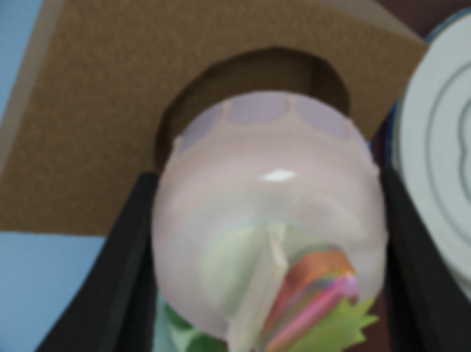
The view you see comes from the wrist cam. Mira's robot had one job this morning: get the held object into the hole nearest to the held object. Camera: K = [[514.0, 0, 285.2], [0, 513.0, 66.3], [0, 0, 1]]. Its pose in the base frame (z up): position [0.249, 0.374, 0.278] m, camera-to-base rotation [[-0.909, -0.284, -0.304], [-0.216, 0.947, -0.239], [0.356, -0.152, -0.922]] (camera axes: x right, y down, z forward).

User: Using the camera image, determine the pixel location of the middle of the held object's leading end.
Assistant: (271, 183)
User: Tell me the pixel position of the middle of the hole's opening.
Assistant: (258, 137)
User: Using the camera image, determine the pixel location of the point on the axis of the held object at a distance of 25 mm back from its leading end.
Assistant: (270, 238)
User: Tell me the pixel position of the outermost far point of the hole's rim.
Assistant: (288, 196)
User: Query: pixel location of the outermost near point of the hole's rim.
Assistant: (219, 61)
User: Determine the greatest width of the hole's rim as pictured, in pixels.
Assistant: 207
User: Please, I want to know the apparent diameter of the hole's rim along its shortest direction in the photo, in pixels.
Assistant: 150
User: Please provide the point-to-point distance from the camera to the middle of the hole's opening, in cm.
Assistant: 17.4 cm
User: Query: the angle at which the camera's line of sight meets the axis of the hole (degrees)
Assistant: 44
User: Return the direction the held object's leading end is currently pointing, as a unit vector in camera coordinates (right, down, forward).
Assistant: [-0.02, -0.40, 0.92]
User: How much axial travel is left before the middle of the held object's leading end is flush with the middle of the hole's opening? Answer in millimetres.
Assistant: 14.4 mm
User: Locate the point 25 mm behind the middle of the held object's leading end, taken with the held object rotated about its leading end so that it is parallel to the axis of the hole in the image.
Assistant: (302, 244)
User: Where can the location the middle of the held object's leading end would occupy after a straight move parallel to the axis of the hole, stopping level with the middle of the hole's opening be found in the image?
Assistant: (256, 155)
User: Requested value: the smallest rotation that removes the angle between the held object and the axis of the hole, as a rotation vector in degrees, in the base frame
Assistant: [-1, -18, 14]
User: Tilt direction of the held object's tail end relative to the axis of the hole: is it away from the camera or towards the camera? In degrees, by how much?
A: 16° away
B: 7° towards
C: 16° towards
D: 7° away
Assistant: C
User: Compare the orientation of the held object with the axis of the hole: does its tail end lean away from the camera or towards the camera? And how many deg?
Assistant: 16° towards
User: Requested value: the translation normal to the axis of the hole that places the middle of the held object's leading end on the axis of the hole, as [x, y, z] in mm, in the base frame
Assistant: [2.5, -5.4, 4.9]
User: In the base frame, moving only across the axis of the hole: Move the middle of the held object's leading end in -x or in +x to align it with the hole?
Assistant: +x
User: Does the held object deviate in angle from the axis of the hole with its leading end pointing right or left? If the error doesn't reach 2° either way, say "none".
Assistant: Right
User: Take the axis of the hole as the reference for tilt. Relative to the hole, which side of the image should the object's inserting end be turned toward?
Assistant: Left
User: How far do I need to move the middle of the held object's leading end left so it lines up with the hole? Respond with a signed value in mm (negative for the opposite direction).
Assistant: -3.1
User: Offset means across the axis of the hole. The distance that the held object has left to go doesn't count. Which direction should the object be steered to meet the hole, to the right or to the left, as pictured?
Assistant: It should be steered to the right.
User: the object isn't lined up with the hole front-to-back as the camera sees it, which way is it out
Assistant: back, away from the camera
